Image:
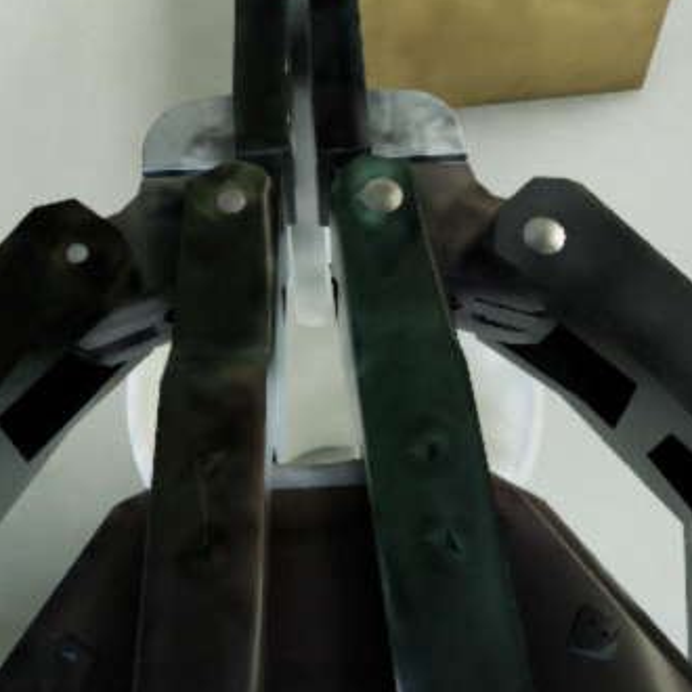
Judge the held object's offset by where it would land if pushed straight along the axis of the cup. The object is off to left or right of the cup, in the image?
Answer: Left

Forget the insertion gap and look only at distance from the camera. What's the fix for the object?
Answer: Move it toward the camera.

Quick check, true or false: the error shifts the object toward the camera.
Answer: False

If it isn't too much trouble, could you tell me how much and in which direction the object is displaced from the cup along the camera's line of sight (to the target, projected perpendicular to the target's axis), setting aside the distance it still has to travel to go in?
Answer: 10.5 mm away from the camera
